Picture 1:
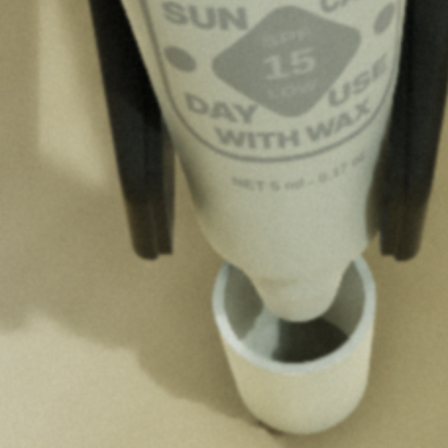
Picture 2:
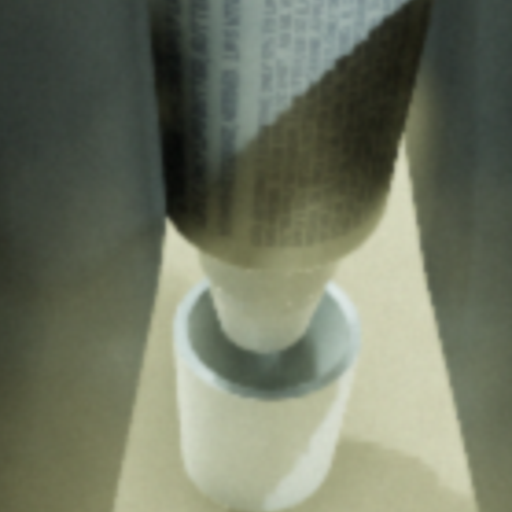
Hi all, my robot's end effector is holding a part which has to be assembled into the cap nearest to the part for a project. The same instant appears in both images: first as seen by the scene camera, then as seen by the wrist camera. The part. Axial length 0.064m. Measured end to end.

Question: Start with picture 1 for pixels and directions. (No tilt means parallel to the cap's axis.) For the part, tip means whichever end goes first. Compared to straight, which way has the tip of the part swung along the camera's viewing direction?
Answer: Toward the camera

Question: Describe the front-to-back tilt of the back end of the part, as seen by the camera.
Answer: Leaning away from the camera

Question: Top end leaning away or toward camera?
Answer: away
